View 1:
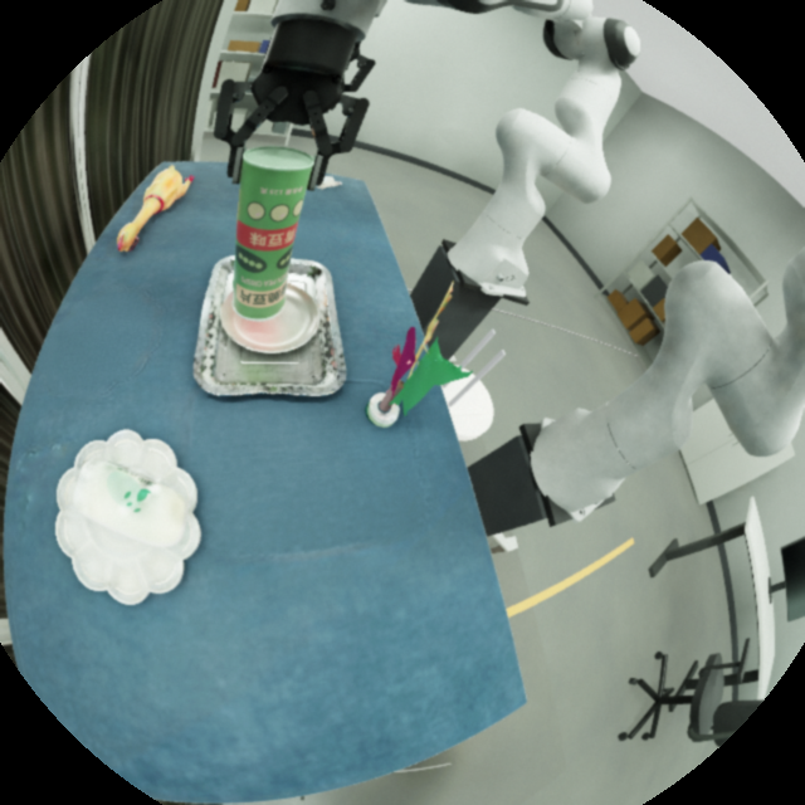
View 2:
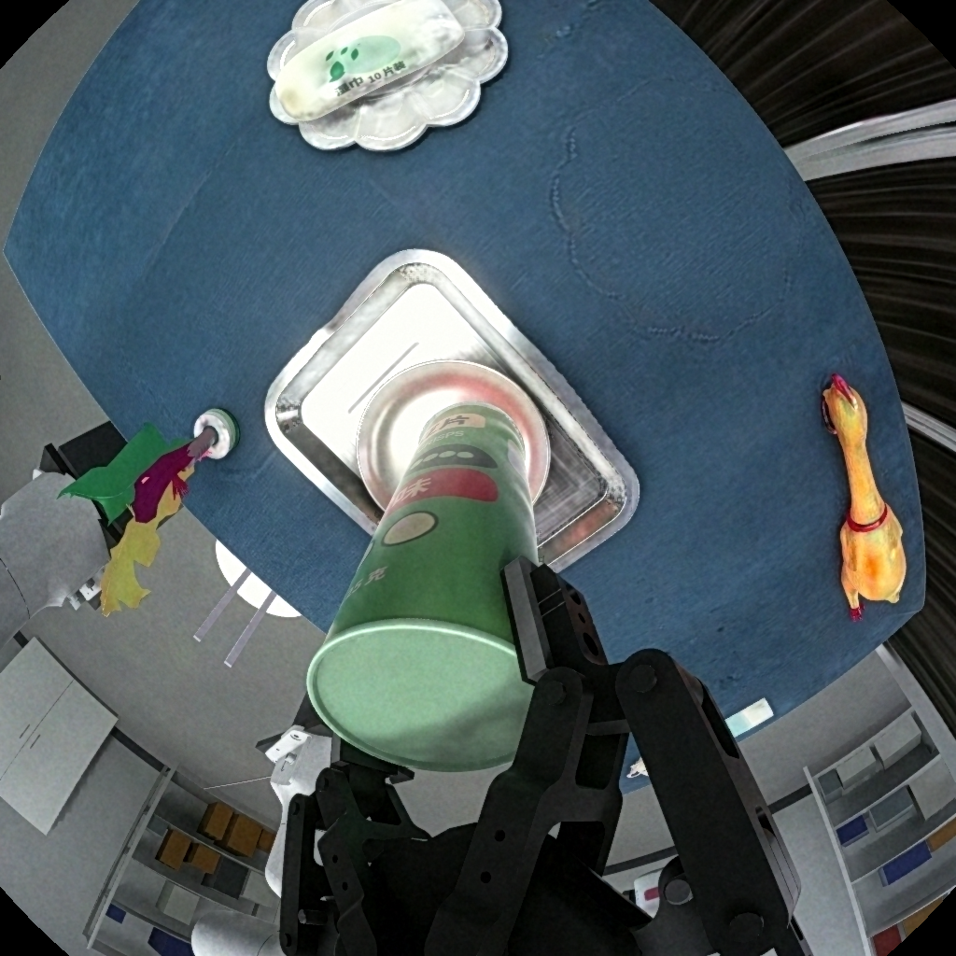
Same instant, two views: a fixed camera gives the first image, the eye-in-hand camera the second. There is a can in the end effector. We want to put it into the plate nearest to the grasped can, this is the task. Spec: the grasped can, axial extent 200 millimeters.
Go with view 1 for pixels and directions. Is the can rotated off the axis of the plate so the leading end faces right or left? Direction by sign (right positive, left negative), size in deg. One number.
1
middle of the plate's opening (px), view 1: [270, 311]
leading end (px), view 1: [258, 303]
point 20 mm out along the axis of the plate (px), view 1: [272, 301]
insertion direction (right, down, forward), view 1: [-0.39, 0.49, 0.78]
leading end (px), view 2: [471, 452]
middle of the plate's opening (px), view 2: [450, 458]
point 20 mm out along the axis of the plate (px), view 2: [446, 469]
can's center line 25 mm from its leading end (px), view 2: [469, 467]
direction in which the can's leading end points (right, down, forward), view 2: [0.04, -0.40, 0.91]
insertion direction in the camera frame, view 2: [0.06, -0.42, 0.91]
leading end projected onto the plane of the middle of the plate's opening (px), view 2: [473, 446]
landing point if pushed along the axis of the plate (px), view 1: [258, 309]
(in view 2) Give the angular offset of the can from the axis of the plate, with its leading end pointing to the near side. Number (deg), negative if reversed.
-1
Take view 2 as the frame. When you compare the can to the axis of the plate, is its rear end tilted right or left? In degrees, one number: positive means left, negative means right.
-1
